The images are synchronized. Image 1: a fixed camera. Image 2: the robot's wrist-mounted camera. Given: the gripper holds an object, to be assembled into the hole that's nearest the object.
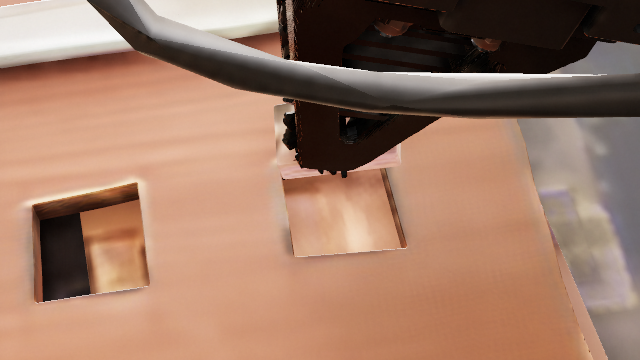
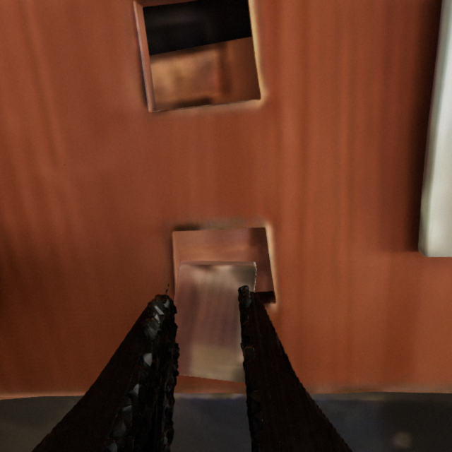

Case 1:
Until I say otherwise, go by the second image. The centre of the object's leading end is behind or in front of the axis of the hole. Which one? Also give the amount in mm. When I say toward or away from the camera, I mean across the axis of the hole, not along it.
0.7 mm behind
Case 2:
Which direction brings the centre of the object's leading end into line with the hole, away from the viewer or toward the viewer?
Toward
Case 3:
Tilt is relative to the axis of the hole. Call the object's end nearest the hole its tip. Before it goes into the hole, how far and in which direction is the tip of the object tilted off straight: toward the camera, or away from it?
12° away from the camera
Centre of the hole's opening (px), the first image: (338, 202)
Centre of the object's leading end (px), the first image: (339, 142)
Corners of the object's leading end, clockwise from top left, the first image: (279, 119), (400, 99), (403, 166), (277, 185)
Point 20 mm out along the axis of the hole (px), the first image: (337, 160)
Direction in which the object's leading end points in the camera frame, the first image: [0.24, 0.57, 0.78]
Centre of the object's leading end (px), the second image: (212, 314)
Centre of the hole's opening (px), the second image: (220, 268)
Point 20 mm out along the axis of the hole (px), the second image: (215, 297)
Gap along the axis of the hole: 28.5 mm
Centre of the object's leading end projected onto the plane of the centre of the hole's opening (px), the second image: (220, 270)
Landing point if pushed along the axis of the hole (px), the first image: (341, 202)
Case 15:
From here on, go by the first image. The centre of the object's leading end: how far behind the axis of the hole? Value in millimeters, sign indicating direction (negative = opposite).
-0.1
